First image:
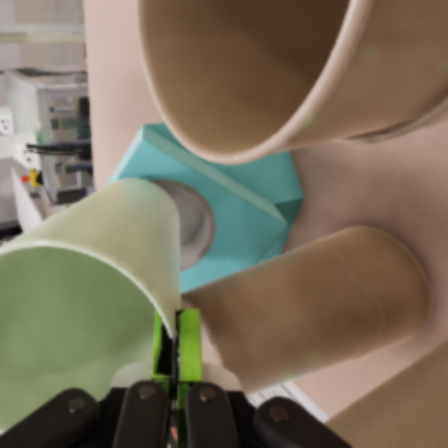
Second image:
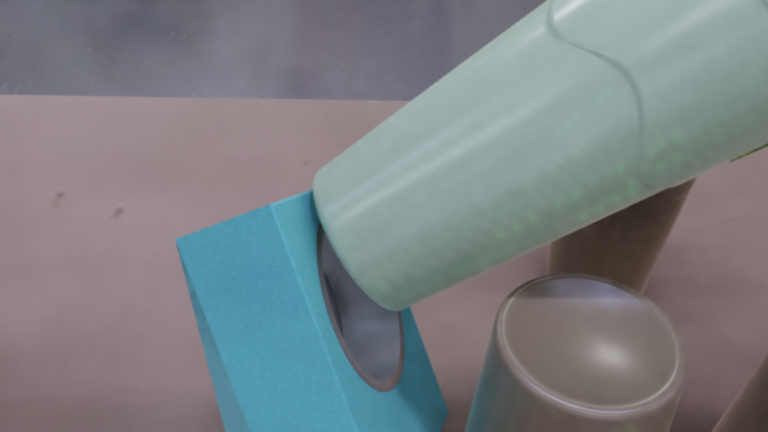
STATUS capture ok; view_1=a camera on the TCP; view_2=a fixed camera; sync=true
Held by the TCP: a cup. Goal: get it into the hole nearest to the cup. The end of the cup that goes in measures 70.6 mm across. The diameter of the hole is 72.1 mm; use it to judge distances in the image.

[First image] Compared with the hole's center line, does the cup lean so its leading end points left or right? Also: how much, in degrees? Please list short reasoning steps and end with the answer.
Leading end at (134, 221)
50 mm back along its center line: (120, 246)
If it were straight, that would be at (131, 257)
The difference has a component of 11.4 px left
At about 1.62 px/mm, that's 11.4 / 1.62 = 7.0 mm
Its tail end leans asin(7.0 / 50) = 8° that way, so its leading end points right
So: Right, 8 degrees
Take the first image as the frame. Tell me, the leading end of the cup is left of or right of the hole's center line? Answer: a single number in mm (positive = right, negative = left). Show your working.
Leading end at (134, 221), hole at (162, 230)
Gap along the axis ≈ 7.0 mm
Pushed straight in, it lands at (134, 217)
Its miss has a component of 27.6 px left
Scale that way ≈ 1.33 px/mm
Offset = 27.6 / 1.33 = 20.8 mm
So: -20.8
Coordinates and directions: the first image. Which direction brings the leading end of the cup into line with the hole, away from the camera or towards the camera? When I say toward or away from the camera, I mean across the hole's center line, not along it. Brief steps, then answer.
The first image: leading end at (134, 221), hole at (162, 230)
The second image: leading end at (359, 240), hole at (364, 295)
Let g be the gap along the axis, d the offset away from the first image's camera, and s the offset to the right in the first image
s ≈ -20.7 mm
In the first image it looks -7.3 mm out along the axis: 0.46 g + 0.89 d + 0.06 s = -7.3
In the second image it looks 4.3 mm out along the axis: 0.93 g - 0.27 d + 0.24 s = 4.3
Solving: g = 6.9 mm, d = -10.4 mm
So: Away
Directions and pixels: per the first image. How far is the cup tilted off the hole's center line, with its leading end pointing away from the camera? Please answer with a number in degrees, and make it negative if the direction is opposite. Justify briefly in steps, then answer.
Leading end at (134, 221)
50 mm back along its center line: (120, 246)
If it were straight, that would be at (131, 257)
The difference has a component of 10.0 px towards the camera
At about 1.41 px/mm, that's 10.0 / 1.41 = 7.1 mm
Its tail end leans asin(7.1 / 50) = 8° that way, so its leading end points away from the camera
So: 8
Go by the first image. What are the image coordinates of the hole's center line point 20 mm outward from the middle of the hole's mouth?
(162, 242)
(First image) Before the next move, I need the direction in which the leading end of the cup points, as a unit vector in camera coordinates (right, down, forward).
[0.14, -0.25, 0.96]
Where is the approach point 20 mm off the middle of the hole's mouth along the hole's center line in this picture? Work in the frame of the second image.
(407, 282)
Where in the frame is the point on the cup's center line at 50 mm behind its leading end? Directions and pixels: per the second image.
(462, 179)
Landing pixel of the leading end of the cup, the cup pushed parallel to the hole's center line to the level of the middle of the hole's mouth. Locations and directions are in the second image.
(344, 245)
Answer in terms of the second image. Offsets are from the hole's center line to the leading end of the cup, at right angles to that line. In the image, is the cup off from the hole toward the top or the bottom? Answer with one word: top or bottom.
top
